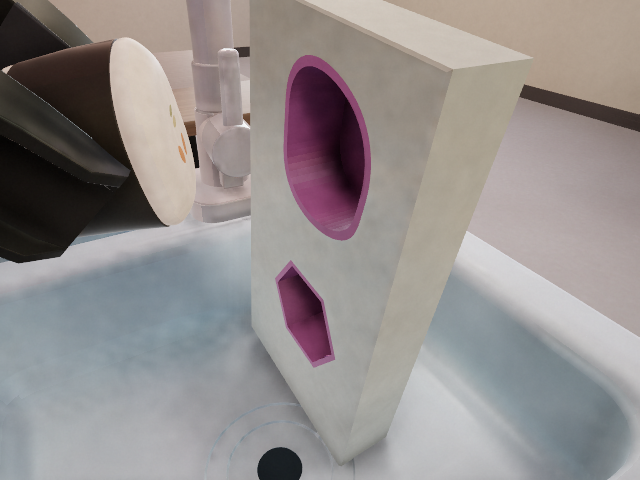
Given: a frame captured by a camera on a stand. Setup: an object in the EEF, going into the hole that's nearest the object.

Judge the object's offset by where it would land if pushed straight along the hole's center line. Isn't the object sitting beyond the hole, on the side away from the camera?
No
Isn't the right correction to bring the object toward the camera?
No
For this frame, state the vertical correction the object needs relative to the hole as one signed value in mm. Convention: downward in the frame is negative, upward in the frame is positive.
-11.2 mm
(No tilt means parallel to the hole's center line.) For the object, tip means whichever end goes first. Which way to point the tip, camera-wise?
Away from the camera.
